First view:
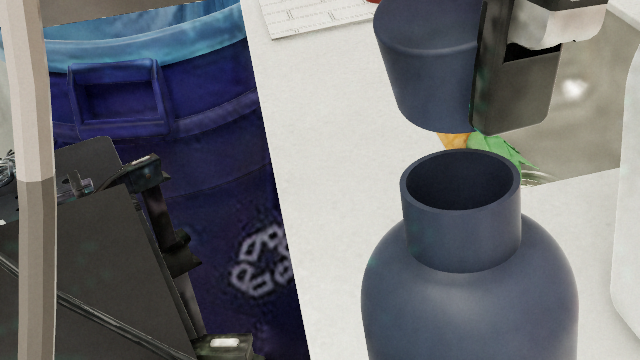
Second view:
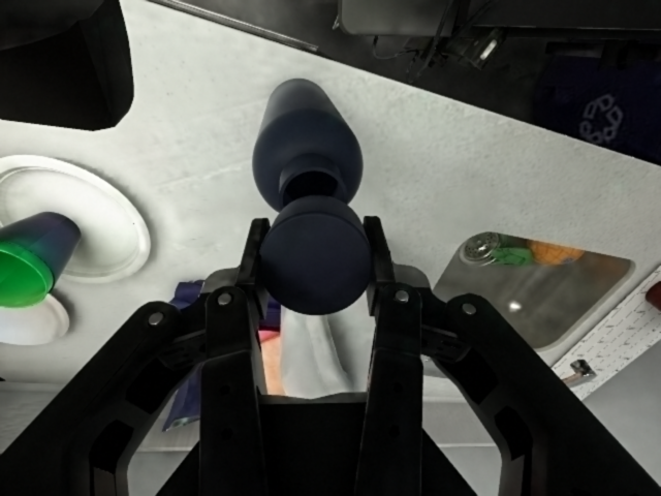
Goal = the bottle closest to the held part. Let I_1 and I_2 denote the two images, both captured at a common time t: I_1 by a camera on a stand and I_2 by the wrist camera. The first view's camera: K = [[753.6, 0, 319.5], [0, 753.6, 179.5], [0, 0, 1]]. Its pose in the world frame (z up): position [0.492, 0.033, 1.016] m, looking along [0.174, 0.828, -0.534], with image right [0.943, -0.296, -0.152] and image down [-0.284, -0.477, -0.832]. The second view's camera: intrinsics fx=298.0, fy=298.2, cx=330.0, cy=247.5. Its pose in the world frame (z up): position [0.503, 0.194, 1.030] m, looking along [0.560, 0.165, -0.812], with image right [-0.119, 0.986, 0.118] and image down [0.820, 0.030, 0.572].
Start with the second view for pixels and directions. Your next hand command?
Tilt the held part's back end 5° right and 14° away from the camera, pivoting on its leading end. Move the held part 1.0 mm right and 5.0 mm toward the camera. Then push it straight on.

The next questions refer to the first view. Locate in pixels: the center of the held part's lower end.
(469, 84)

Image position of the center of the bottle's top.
(458, 179)

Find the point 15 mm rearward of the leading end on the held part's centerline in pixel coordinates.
(459, 41)

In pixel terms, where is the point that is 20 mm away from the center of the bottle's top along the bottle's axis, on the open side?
(455, 122)

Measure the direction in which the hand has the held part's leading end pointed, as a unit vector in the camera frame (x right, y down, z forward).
[0.31, 0.68, 0.66]

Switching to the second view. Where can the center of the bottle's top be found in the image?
(313, 200)

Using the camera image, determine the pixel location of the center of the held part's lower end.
(318, 240)

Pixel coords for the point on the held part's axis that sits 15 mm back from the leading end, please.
(316, 253)

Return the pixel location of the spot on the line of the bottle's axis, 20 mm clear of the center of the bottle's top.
(316, 219)

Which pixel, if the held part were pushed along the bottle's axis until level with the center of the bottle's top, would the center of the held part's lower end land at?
(313, 209)

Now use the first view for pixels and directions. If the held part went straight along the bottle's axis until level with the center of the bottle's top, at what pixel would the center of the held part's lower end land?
(473, 174)

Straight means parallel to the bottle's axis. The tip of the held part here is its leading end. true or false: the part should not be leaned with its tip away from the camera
true

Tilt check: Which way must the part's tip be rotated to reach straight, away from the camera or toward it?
The tip must be rotated 12° toward the camera.
